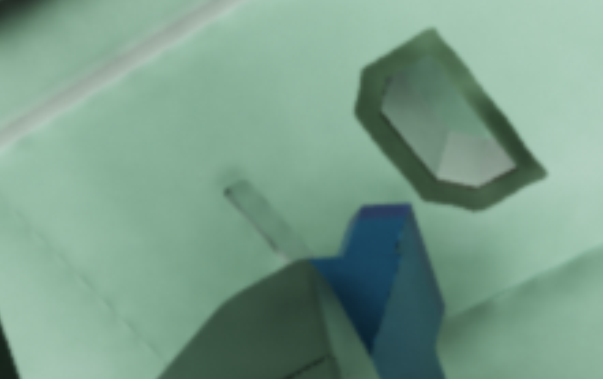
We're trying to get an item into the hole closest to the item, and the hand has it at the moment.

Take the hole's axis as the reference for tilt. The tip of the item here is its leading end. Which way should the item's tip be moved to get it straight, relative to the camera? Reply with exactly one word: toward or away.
away

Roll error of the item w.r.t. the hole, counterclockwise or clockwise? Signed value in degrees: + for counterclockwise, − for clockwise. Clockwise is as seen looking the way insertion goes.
-21

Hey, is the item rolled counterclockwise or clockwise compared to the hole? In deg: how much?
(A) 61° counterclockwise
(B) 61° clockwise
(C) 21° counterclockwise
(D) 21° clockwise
D

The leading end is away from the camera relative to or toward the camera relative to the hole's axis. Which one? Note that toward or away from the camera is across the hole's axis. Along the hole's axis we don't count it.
Away

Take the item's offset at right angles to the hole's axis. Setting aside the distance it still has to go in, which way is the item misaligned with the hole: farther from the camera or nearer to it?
Farther

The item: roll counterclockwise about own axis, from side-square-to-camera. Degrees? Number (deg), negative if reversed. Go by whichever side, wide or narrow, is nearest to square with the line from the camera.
27

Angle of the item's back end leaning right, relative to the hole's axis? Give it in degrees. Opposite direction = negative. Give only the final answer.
-1
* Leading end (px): (396, 258)
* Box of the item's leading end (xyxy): [349, 203, 445, 309]
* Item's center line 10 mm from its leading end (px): (376, 323)
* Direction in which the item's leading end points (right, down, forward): [0.12, -0.60, 0.79]
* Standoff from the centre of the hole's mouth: 12.2 mm
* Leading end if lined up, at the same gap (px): (422, 189)
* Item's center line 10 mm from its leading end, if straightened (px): (379, 315)
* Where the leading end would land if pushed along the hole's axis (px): (414, 196)
